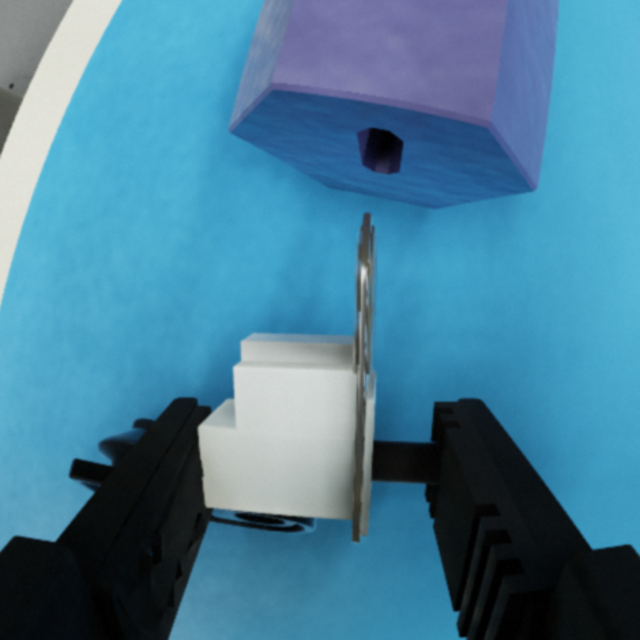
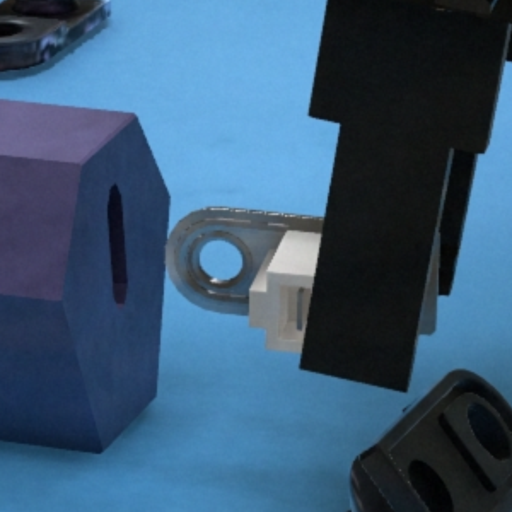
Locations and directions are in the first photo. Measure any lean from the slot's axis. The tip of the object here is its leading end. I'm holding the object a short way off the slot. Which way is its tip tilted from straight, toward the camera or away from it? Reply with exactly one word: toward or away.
toward
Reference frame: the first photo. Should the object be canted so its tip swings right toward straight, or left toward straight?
Right
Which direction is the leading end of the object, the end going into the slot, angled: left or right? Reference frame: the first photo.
left
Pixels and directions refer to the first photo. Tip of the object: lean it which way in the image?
Right
